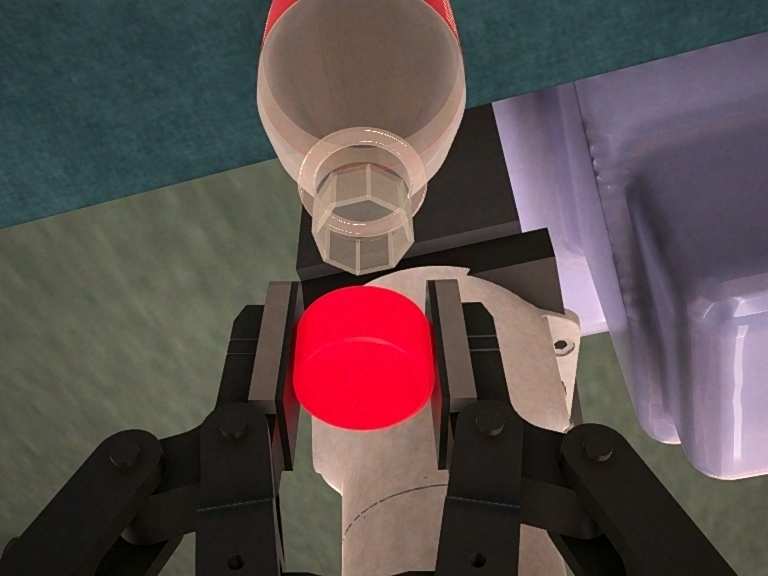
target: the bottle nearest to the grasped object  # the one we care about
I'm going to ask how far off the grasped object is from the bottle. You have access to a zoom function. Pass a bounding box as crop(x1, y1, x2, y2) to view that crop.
crop(220, 170, 500, 450)
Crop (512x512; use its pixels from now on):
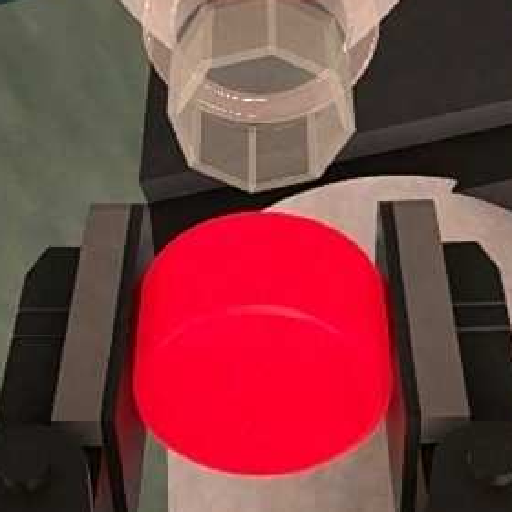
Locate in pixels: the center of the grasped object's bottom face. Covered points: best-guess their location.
(262, 296)
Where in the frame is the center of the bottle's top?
(261, 121)
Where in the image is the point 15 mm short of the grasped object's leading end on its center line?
(263, 389)
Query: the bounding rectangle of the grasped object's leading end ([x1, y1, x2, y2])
[141, 205, 382, 378]
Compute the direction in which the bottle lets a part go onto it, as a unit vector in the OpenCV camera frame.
[-0.02, -0.66, 0.75]
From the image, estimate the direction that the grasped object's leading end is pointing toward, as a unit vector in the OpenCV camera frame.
[-0.02, -0.66, 0.75]
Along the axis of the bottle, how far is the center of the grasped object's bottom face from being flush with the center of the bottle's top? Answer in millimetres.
22.4 mm
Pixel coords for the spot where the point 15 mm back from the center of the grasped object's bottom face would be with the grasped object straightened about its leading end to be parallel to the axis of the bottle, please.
(262, 389)
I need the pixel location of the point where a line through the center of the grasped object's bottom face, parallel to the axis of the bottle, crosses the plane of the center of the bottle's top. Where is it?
(262, 177)
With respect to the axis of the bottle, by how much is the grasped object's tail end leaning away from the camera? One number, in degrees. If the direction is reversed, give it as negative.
0
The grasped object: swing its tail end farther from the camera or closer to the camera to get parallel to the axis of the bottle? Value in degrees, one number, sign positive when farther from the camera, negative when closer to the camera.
0
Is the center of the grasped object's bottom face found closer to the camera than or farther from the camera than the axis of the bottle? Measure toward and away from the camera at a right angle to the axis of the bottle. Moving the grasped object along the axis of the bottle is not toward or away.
Farther
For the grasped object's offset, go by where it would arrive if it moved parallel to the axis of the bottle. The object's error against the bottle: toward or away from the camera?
Away
